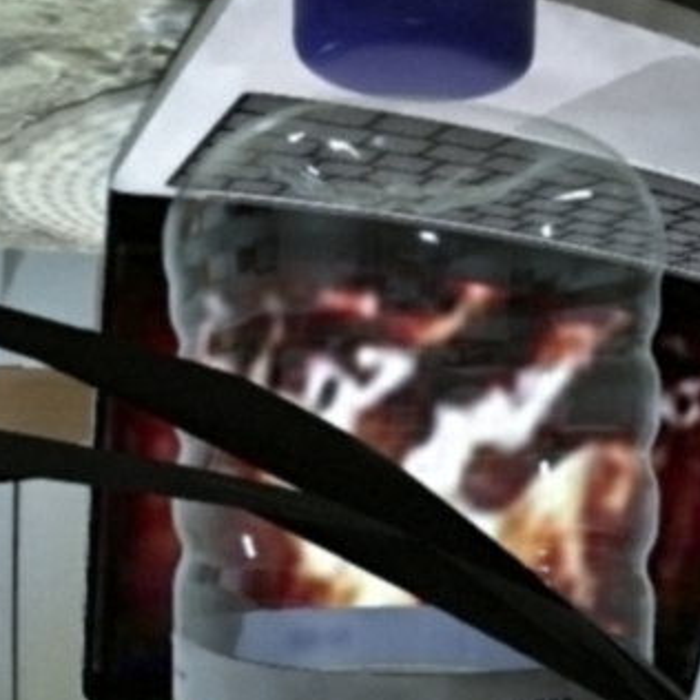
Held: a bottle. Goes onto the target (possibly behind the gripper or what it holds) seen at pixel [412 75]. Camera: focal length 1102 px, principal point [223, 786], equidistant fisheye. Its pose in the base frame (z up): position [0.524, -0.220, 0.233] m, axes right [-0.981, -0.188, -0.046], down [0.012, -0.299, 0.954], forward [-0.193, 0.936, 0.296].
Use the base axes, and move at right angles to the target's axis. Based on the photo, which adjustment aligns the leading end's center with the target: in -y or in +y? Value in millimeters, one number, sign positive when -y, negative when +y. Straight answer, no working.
8.3

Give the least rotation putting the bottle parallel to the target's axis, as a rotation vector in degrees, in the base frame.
[-2, 3, 0]

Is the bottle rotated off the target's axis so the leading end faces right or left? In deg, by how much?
left, 3°

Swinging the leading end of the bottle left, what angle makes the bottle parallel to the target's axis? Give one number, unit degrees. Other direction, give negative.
-3

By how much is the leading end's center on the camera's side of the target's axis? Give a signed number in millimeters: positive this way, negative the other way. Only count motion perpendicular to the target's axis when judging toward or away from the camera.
-8.6

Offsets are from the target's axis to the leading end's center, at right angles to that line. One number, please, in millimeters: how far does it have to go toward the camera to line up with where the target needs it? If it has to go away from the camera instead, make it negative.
+8.6 mm

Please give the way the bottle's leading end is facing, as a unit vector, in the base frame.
[0.05, 0.03, -1.00]

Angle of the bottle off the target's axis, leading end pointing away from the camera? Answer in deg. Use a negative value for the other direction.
1

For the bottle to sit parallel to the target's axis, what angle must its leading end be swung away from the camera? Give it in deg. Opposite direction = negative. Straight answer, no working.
-1

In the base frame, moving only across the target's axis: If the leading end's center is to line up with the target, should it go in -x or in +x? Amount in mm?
+x, 2.3 mm

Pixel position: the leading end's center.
[405, 150]

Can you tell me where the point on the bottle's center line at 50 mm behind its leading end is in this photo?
[409, 514]

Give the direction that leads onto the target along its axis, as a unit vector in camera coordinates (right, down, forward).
[0.05, -0.95, -0.30]

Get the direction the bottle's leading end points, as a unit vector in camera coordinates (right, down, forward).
[-0.01, -0.96, -0.28]

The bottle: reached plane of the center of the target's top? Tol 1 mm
no

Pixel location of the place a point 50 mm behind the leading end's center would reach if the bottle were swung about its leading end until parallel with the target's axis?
[387, 513]

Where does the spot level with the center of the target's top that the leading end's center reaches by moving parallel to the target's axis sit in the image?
[407, 96]
